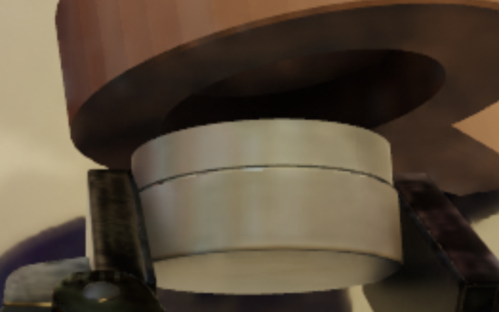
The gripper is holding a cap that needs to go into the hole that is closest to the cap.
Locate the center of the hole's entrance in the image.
(300, 107)
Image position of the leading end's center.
(257, 157)
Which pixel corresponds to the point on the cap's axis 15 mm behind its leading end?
(261, 255)
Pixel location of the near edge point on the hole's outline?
(294, 57)
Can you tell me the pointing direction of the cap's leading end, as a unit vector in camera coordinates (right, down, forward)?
[0.01, -0.97, 0.25]
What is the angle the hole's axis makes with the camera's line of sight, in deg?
71.5 degrees
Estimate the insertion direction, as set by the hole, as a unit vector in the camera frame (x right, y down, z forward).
[-0.11, -0.95, 0.29]
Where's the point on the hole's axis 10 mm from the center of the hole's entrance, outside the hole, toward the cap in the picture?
(312, 168)
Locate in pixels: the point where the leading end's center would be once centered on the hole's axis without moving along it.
(310, 156)
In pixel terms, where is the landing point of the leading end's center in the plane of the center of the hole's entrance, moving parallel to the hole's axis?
(248, 108)
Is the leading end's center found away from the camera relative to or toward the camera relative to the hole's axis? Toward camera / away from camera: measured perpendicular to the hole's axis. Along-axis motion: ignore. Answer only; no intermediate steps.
Toward
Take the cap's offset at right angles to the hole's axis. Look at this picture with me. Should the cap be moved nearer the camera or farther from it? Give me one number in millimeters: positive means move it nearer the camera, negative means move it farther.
-4 mm
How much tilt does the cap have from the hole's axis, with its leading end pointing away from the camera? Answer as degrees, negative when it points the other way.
-0.5
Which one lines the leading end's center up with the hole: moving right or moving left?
Right
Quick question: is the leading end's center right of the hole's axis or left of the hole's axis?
Left
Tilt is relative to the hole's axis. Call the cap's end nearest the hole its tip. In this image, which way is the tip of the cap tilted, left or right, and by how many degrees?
Right, 7.6 degrees
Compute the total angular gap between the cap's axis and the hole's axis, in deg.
7.6 degrees
